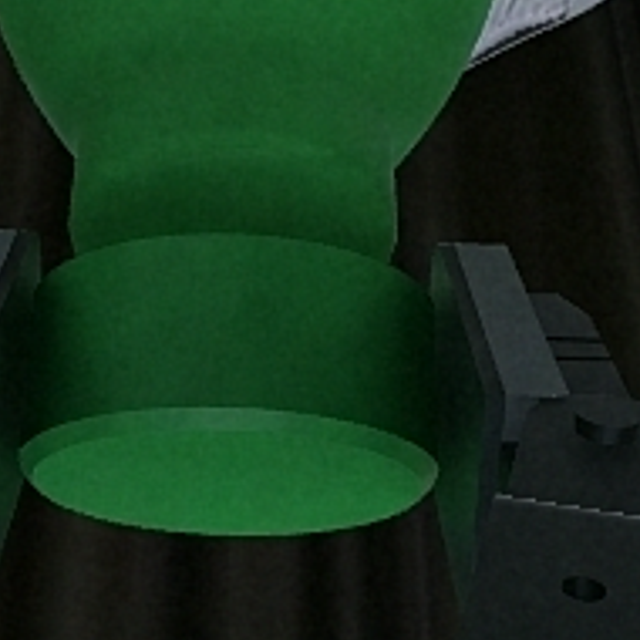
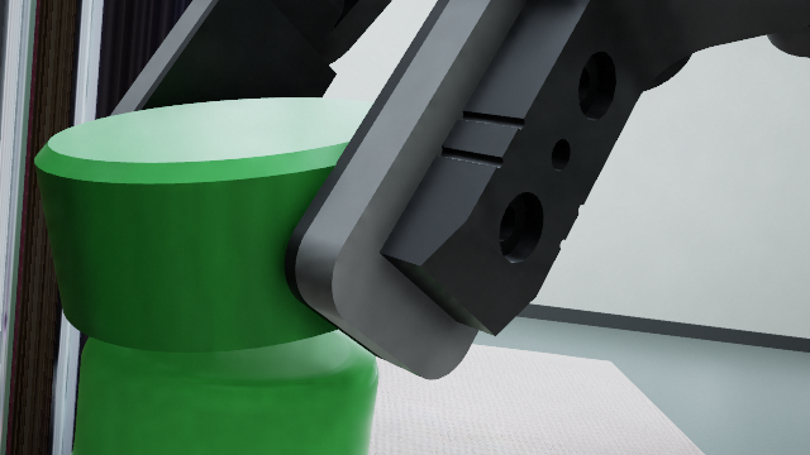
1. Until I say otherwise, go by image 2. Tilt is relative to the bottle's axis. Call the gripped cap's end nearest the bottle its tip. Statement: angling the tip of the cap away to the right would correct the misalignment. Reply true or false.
false
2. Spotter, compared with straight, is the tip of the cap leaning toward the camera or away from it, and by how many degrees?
Away from the camera, 8°
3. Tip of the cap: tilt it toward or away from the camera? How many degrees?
Toward, 8°
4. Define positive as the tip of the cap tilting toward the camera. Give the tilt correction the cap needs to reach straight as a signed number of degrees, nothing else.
8
